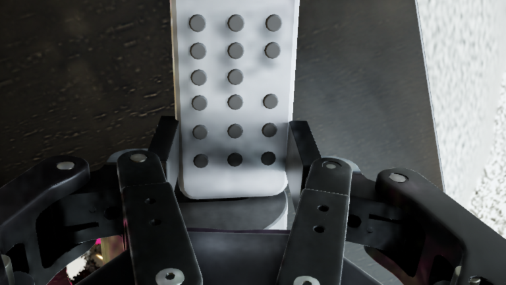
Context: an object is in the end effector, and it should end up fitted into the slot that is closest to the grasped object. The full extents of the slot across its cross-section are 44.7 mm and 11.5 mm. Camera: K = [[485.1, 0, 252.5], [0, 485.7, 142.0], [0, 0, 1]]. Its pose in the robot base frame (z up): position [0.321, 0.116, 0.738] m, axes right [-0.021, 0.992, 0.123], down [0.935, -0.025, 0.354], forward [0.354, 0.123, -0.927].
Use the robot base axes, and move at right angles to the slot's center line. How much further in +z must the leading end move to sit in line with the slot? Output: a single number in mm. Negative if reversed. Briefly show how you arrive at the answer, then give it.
Move right ≈ -15.9 mm, along [0.00, 1.00, 0.04]
Move away from the camera ≈ 0.2 mm, along [0.00, 0.04, -1.00]
z: -15.9 × 0.04 + 0.2 × -1.0 = -0.8 mm
So: -0.8

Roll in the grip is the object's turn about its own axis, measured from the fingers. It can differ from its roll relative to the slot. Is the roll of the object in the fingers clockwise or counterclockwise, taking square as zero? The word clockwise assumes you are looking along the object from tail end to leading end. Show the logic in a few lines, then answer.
Across its leading end, its midline runs from (186, 195) to (279, 191)
Square in the fingers, that would run from (186, 193) to (279, 193)
So it's rolled about 5° counterclockwise
So: Counterclockwise

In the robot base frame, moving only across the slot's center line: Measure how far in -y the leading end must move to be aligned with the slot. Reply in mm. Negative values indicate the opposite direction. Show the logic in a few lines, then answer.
Move right ≈ -15.9 mm, along [0.00, 1.00, 0.04]
Move away from the camera ≈ 0.2 mm, along [0.00, 0.04, -1.00]
y: -15.9 × 1.0 + 0.2 × 0.04 = -15.9 mm
So: +15.9

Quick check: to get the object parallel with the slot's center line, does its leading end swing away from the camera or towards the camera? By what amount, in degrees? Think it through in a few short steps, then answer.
If it were straight, the object would be seen about 63° from end-on
It's seen about 59° from end-on
Its tail end leans 63 - 59 = 4° towards the camera, so its leading end points away from the camera
So: Towards, 4 degrees

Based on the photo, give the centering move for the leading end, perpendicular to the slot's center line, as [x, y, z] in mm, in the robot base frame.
[0.0, -15.8, -0.9]

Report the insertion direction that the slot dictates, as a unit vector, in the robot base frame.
[1.00, 0.00, 0.00]
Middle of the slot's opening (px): (194, 195)
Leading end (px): (233, 193)
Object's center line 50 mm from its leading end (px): (234, 75)
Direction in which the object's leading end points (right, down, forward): [-0.02, 0.91, 0.42]

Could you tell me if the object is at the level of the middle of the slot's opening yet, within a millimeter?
Yes
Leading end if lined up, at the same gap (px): (194, 193)
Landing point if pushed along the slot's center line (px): (233, 195)
